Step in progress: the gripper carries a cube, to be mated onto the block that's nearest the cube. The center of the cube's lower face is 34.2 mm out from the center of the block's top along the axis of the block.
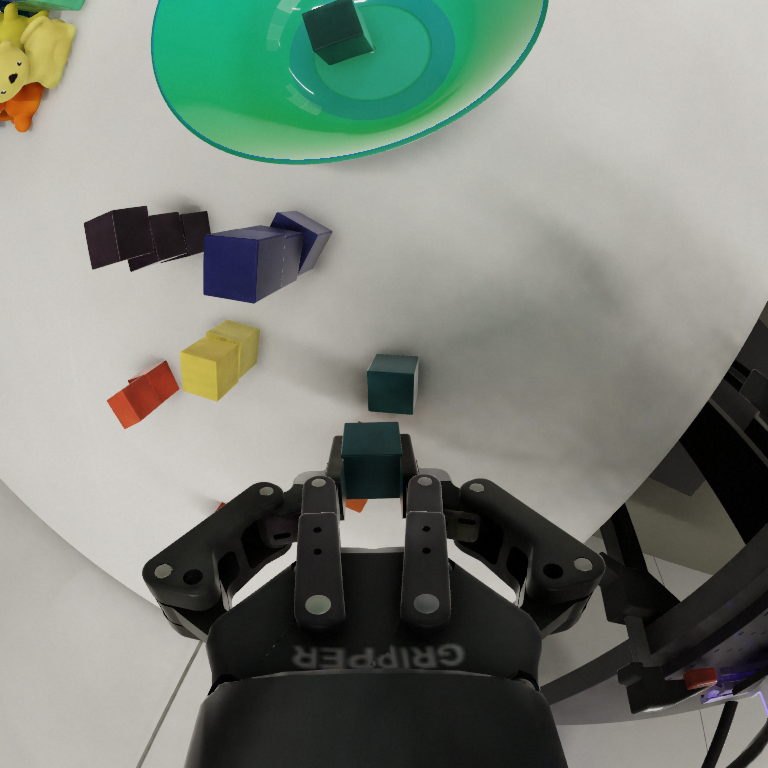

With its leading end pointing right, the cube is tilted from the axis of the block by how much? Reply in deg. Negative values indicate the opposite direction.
-11
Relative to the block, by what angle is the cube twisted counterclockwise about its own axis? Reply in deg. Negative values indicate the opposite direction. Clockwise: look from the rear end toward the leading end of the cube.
0
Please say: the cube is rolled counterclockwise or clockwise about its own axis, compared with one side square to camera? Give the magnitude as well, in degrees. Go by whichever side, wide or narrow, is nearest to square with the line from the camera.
Counterclockwise, 1°
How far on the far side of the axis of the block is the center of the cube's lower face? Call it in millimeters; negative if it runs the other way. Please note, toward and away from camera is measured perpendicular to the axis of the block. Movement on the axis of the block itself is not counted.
9.9
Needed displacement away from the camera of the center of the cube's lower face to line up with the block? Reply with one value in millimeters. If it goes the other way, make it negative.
-9.9
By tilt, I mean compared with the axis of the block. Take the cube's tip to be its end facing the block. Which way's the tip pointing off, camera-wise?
Away from the camera.
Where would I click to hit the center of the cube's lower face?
[372, 443]
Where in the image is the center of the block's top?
[390, 393]
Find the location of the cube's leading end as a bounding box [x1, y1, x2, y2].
[344, 420, 398, 465]
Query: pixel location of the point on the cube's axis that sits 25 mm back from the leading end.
[372, 477]
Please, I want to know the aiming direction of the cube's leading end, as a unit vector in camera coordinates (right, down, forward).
[-0.03, -0.45, 0.89]
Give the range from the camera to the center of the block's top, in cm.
20.5 cm
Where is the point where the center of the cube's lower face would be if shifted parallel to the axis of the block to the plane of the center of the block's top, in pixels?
[384, 408]
